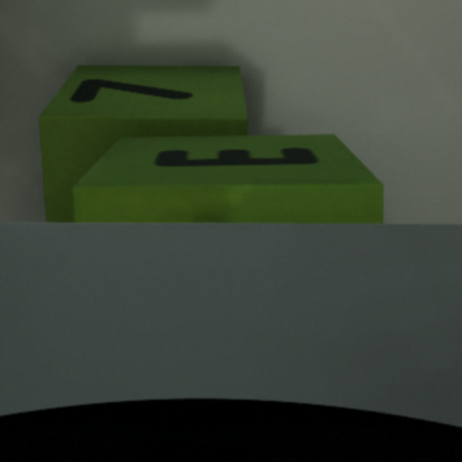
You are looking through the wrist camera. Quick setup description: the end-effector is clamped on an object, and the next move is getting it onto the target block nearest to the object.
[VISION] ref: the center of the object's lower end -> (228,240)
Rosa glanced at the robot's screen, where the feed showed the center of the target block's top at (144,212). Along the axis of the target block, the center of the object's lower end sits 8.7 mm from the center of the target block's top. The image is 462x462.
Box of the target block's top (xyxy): [38, 114, 249, 303]
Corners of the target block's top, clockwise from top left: (38,114), (249,118), (243,303), (49,297)
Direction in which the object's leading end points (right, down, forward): [0.06, -0.11, 0.99]
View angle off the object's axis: 18°
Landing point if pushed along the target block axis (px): (227,222)

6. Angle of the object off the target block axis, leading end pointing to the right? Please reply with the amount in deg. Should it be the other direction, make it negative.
2

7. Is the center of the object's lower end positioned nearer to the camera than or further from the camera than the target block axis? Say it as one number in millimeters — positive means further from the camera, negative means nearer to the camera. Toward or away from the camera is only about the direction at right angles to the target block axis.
0.8

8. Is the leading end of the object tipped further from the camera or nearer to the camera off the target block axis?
Further

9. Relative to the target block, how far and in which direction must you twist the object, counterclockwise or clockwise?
Twist it 2° clockwise.

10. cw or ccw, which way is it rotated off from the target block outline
ccw
